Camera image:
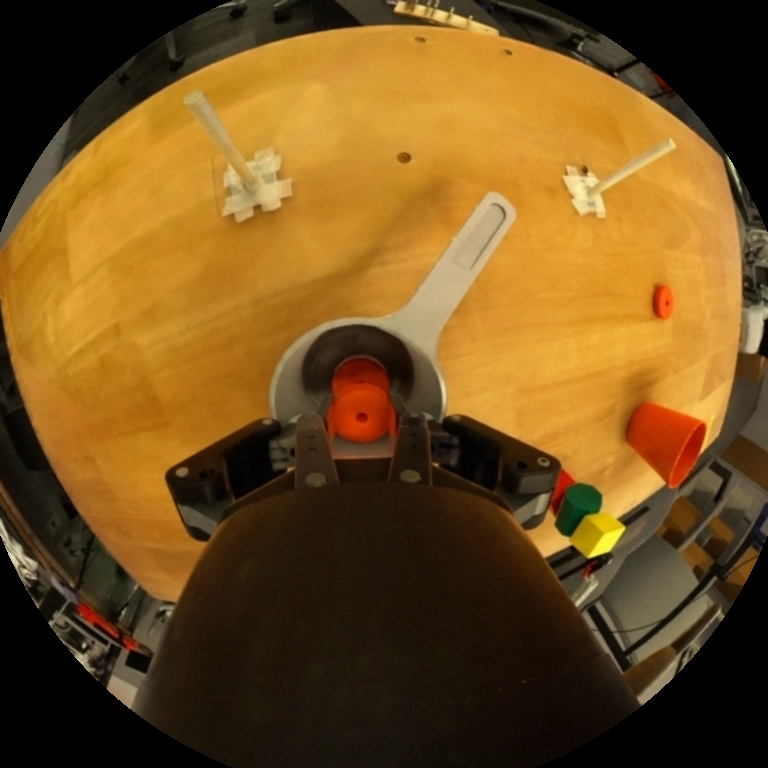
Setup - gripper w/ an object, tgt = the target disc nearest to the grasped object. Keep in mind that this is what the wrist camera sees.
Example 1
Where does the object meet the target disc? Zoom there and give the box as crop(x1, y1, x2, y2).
crop(300, 310, 450, 460)
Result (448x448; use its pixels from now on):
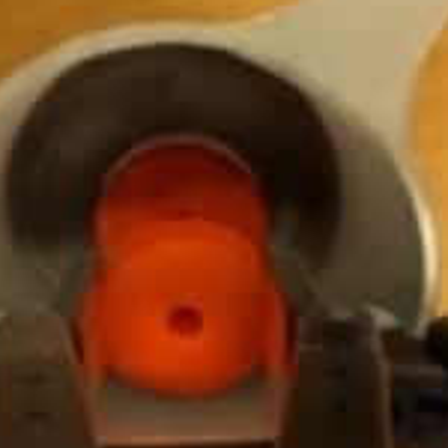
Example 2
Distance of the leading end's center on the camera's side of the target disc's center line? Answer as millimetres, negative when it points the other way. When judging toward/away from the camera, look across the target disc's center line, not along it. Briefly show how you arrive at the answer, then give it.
Leading end at [182, 297], target disc at [181, 229]
Gap along the axis ≈ 7.6 mm
Pushed straight on, it lands at [182, 283]
Its miss has a component of 53.9 px farther from the camera
Scale that way ≈ 4.4 px/mm
Offset = 53.9 / 4.4 = 12.2 mm
Answer: -12.2
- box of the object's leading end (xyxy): [94, 217, 271, 369]
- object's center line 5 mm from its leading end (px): [183, 309]
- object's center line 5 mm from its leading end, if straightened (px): [183, 307]
